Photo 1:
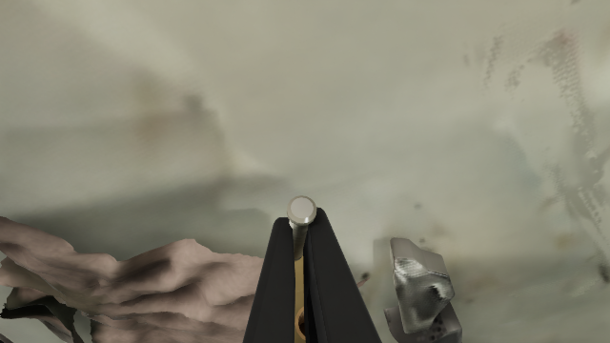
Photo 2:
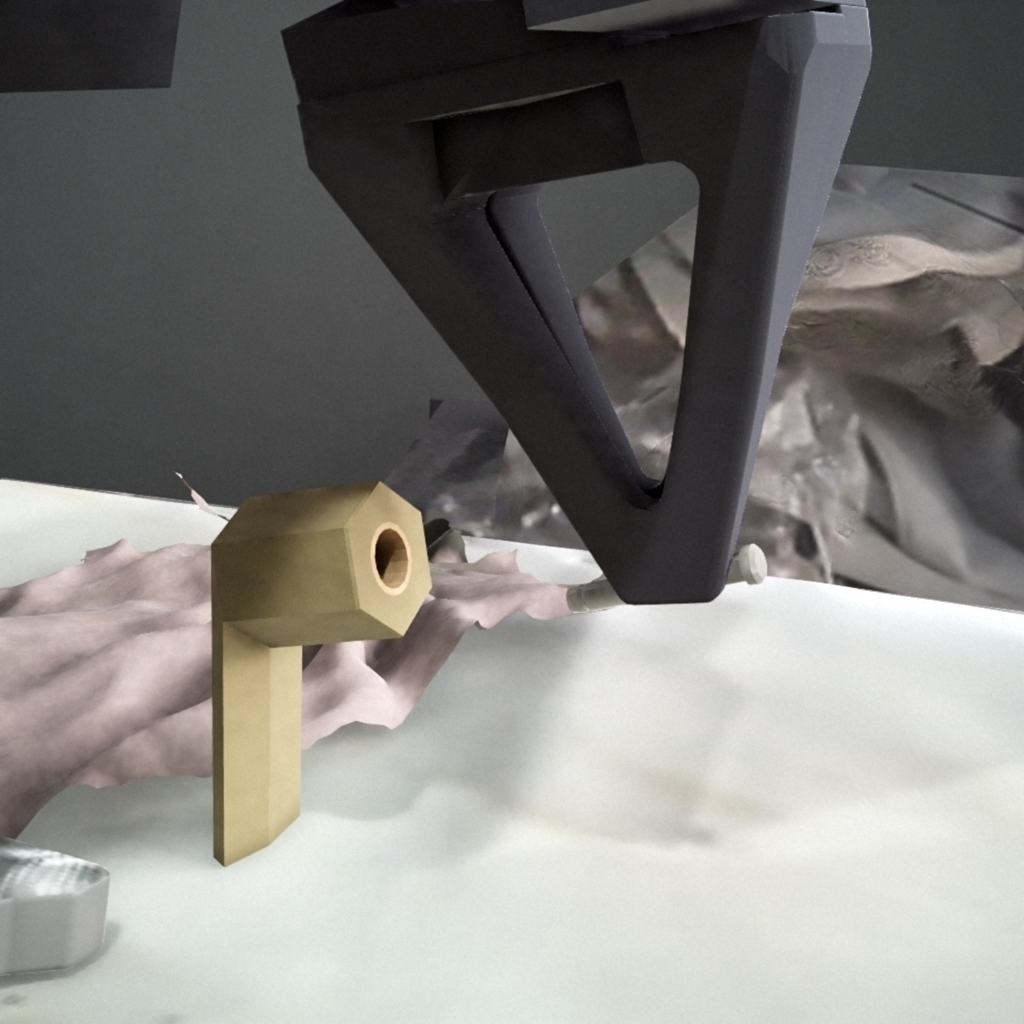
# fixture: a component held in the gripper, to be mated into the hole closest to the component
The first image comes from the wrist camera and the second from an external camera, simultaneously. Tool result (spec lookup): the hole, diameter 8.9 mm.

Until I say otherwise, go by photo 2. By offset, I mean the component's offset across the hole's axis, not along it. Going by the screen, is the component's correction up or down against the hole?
The correction is up on the screen.

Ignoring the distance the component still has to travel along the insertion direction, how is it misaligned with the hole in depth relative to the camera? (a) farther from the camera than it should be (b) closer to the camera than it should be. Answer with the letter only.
a

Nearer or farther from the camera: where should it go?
nearer

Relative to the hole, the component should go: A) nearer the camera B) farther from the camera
A

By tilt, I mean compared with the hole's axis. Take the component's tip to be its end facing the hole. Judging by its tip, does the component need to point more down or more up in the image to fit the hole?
up

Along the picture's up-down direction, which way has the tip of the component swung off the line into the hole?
Downward
